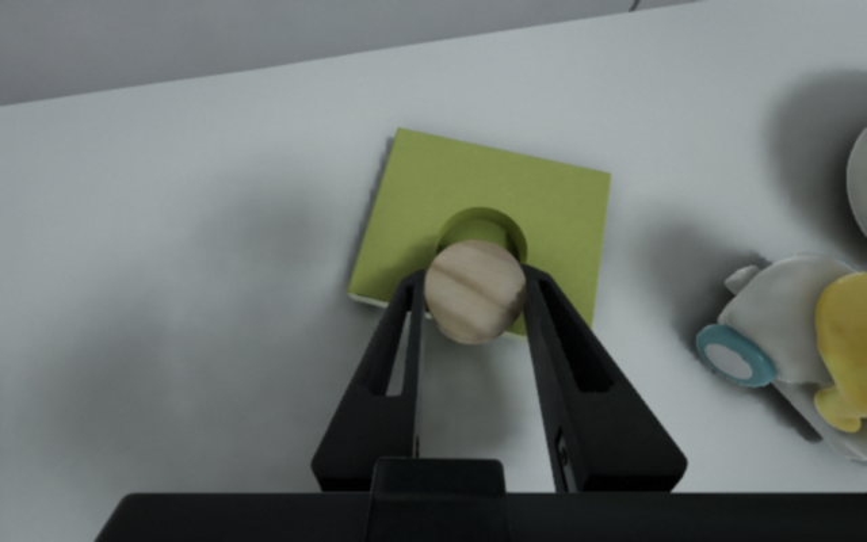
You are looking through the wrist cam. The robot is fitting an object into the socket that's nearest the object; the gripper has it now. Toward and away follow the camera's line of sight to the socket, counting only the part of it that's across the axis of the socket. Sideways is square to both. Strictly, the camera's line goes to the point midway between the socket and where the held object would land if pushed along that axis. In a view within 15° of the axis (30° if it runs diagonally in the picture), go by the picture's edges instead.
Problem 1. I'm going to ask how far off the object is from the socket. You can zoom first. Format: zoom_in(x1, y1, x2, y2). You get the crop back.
zoom_in(250, 152, 640, 542)
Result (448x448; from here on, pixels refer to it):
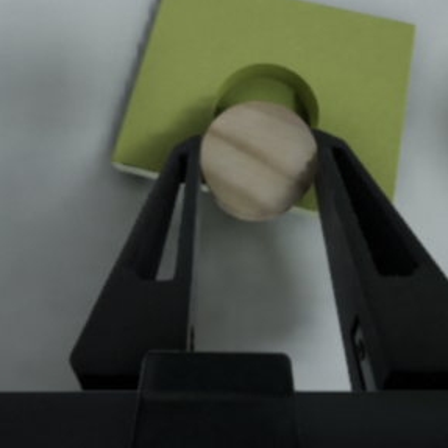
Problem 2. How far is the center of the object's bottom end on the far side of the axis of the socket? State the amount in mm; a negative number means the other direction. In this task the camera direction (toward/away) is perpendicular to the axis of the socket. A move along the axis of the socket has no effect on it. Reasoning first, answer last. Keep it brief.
Lower end at (254, 170), socket at (266, 111)
Gap along the axis ≈ 6.7 mm
Pushed straight in, it lands at (252, 174)
Its miss has a component of 62.7 px to the near side
Scale that way ≈ 2.85 px/mm
Offset = 62.7 / 2.85 = 22.0 mm
Answer: -22.0
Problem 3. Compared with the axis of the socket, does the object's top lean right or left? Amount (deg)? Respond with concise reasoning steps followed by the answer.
Lower end at (254, 170)
20 mm back along its center line: (258, 157)
If it were straight, that would be at (262, 157)
The difference has a component of 4.3 px left
At about 3.76 px/mm, that's 4.3 / 3.76 = 1.1 mm
Its top leans asin(1.1 / 20) = 3° that way, so its lower end points right
Answer: left, 3 deg
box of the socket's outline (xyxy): [213, 63, 318, 163]
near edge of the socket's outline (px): (243, 157)
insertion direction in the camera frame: [-0.01, 0.26, 0.96]
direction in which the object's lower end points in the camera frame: [0.05, 0.27, 0.96]
